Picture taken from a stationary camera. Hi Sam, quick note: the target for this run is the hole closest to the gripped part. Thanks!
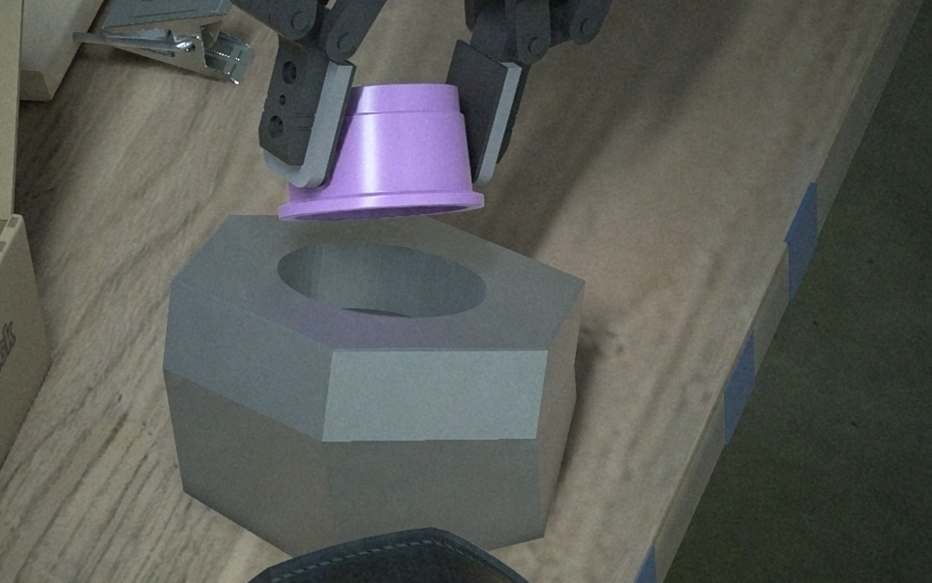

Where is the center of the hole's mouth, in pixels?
[382, 278]
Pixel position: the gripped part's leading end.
[381, 213]
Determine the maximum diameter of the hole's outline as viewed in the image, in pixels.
211 px
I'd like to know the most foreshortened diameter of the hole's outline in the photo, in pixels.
71 px
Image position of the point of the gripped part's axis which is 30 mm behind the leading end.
[374, 107]
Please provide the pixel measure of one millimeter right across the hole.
3.5
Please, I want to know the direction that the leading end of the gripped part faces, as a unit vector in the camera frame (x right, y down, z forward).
[0.06, 1.00, -0.03]
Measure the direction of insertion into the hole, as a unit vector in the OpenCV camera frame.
[-0.12, 0.93, 0.34]
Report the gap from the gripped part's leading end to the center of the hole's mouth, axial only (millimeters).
18.7 mm
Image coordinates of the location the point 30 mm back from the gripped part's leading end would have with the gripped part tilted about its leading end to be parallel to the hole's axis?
[393, 112]
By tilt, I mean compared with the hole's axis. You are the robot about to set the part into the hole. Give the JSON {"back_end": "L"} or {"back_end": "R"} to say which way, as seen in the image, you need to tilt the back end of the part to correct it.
{"back_end": "R"}
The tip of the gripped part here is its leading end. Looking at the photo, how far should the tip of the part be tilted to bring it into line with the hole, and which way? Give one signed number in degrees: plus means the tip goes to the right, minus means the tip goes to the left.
-11°
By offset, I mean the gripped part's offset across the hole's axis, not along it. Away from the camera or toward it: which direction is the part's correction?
Toward the camera.
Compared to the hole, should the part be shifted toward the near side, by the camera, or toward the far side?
Toward the near side, 2.3 mm.
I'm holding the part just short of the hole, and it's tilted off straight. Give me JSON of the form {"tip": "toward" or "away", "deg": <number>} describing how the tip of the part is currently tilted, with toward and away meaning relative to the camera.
{"tip": "toward", "deg": 22}
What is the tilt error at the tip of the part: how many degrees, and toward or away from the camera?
22° toward the camera
